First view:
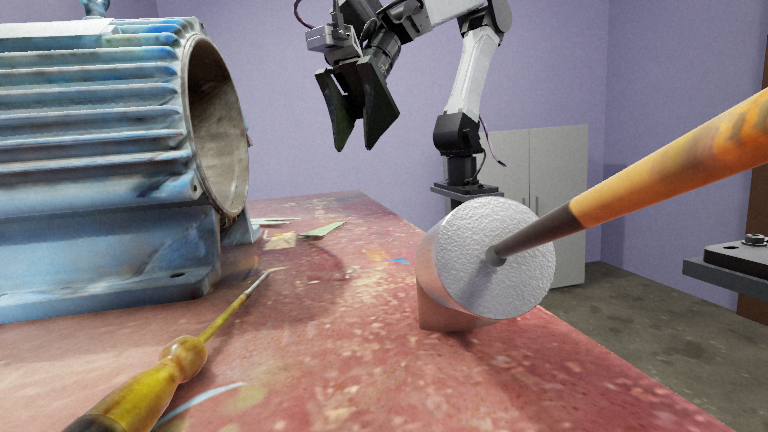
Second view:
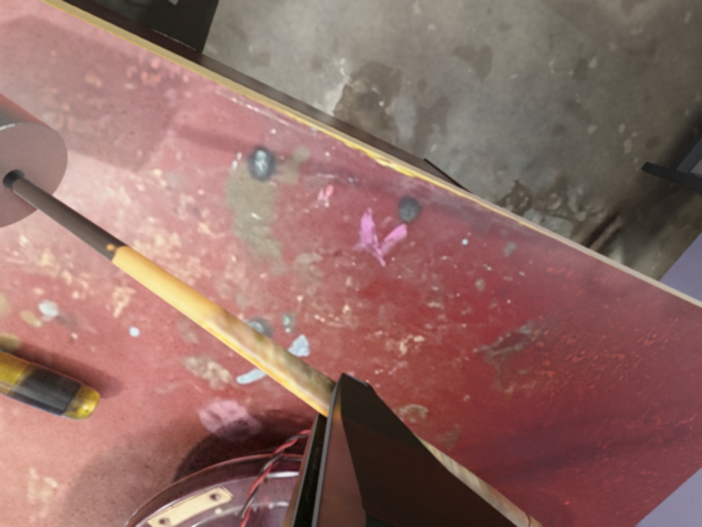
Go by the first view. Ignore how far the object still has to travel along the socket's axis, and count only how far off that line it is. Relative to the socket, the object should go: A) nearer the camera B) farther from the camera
A

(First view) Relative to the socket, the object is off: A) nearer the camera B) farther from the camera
B

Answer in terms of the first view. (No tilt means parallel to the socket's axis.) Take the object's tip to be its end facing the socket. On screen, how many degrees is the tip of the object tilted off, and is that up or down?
5°, down

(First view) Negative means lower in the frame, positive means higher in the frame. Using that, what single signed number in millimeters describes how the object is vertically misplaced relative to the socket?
+1.6 mm

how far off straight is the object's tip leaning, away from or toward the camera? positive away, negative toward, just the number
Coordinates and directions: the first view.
-4°

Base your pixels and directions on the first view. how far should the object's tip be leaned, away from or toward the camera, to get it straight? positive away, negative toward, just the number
+4°

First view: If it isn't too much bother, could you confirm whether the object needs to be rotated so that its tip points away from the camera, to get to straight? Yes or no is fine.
Yes
